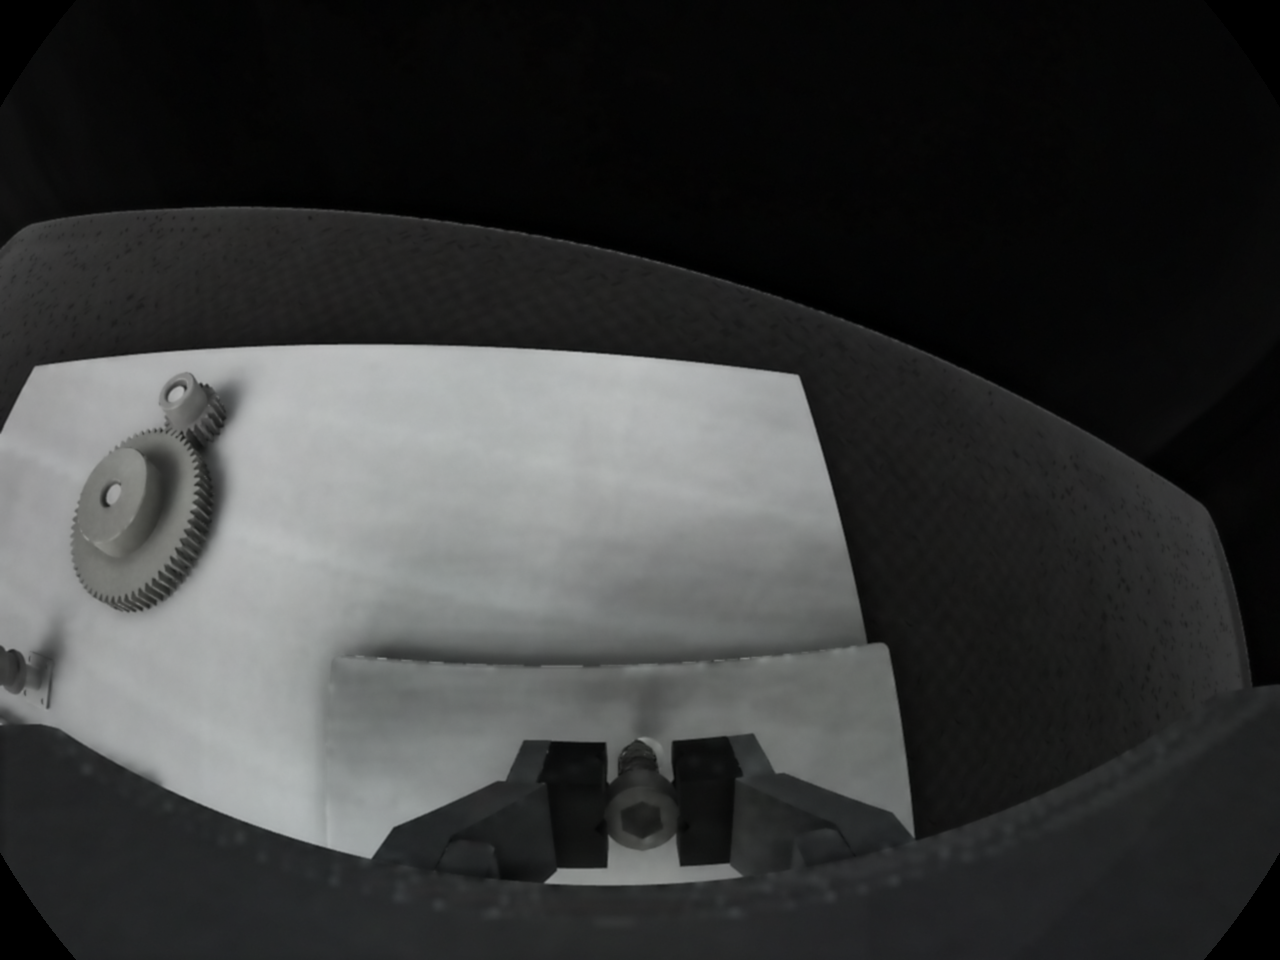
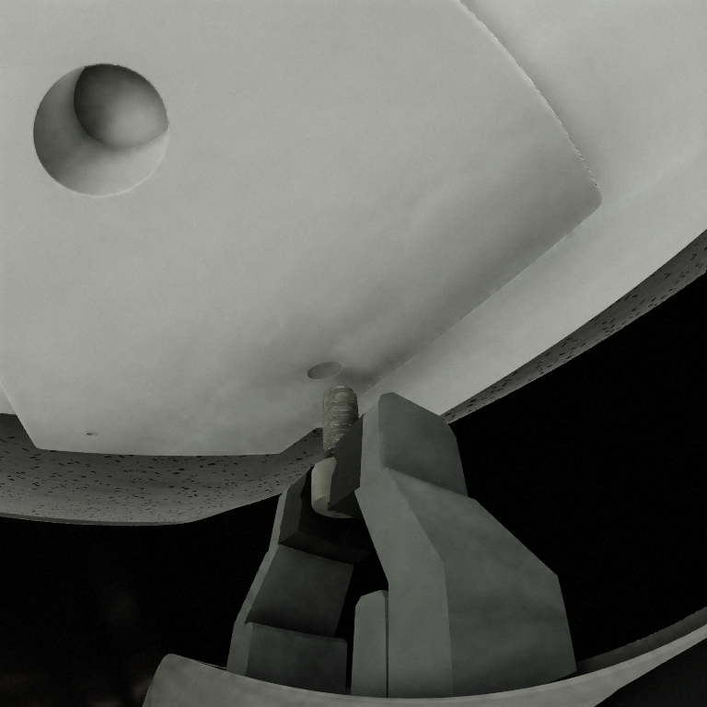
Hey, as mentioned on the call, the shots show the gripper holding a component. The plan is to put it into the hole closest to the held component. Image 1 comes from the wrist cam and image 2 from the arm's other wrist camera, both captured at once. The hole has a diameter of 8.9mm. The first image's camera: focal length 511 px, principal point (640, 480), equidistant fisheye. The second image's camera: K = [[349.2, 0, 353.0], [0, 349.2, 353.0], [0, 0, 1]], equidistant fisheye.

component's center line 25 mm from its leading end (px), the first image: (641, 811)
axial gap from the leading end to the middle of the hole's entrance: 8.9 mm
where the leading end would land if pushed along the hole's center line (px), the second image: (331, 364)
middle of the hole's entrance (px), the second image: (324, 371)

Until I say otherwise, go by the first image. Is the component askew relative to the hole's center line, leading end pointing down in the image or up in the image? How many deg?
up, 21°
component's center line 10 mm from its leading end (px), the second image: (341, 430)
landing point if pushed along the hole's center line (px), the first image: (629, 758)
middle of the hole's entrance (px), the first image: (644, 756)

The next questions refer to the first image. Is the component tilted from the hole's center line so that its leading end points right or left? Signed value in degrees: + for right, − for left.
9

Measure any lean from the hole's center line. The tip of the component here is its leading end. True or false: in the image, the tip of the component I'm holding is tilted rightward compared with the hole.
True
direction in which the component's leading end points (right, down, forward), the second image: [-0.06, -0.66, 0.75]
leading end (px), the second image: (339, 397)
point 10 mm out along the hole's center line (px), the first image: (654, 756)
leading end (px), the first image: (637, 759)

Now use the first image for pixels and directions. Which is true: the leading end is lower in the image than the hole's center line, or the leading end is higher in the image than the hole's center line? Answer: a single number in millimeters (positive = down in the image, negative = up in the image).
0.5

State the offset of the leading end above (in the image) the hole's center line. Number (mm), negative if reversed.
-0.5

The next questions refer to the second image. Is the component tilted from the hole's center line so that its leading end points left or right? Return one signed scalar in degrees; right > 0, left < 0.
9

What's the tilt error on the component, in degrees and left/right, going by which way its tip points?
9° right

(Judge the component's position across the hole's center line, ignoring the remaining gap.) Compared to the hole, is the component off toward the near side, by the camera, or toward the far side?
Toward the near side, 2.9 mm.

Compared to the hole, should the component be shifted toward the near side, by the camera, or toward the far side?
Toward the far side, 2.9 mm.
